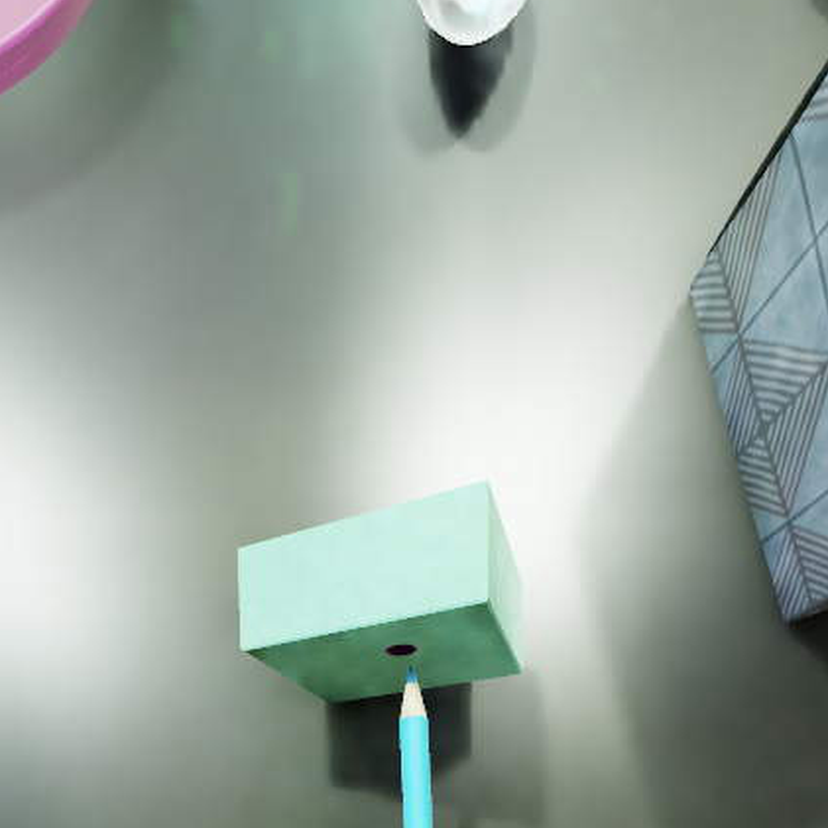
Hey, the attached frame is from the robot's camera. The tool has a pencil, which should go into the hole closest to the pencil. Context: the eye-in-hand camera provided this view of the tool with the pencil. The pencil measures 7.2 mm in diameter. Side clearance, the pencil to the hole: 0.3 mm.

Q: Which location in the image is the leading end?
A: (410, 665)
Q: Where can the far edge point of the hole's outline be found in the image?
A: (401, 655)
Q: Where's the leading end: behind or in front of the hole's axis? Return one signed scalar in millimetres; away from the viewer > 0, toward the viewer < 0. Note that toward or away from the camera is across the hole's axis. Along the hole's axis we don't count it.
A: -0.1
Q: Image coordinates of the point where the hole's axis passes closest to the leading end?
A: (401, 666)
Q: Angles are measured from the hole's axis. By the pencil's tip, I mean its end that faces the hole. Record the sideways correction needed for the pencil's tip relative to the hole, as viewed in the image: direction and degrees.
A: Right, 2.0°
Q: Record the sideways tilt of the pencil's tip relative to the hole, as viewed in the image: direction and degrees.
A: Left, 2.0°
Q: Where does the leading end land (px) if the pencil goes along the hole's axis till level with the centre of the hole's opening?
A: (410, 649)
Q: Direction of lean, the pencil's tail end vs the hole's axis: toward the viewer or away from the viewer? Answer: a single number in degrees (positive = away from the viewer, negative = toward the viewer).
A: -5.3
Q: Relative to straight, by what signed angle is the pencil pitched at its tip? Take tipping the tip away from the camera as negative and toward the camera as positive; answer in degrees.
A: -5.3°
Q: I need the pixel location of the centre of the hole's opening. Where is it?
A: (401, 650)
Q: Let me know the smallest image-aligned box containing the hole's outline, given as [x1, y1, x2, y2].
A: [386, 644, 416, 655]
